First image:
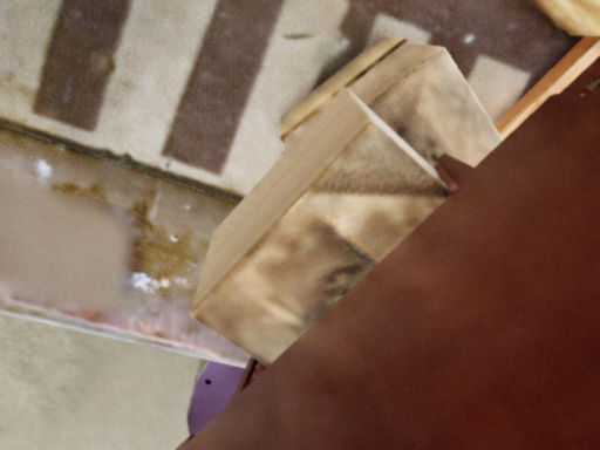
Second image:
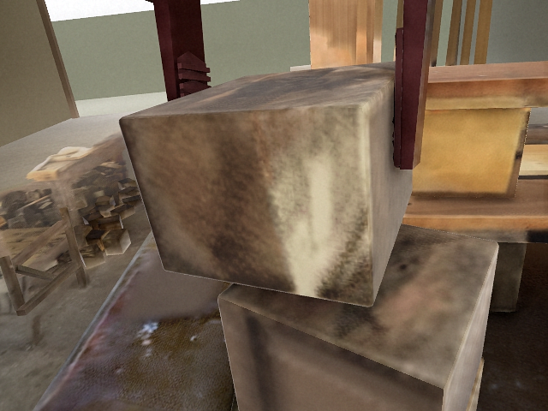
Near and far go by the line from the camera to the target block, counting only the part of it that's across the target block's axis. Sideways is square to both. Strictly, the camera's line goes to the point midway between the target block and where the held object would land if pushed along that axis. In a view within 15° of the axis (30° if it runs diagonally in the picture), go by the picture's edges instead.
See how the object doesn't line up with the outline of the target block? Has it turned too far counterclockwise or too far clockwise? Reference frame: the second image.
counterclockwise

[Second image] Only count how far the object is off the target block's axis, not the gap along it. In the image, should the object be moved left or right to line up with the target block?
Right

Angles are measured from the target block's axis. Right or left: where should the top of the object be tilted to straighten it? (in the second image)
right

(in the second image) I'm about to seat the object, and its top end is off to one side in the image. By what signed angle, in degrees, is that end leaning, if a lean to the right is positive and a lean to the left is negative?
-2°

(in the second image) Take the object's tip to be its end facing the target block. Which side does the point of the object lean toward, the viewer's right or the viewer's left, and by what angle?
The viewer's right, 2°

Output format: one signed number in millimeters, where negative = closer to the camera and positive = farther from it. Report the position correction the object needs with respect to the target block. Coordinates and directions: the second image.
-21.2

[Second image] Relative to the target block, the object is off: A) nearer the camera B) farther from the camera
B
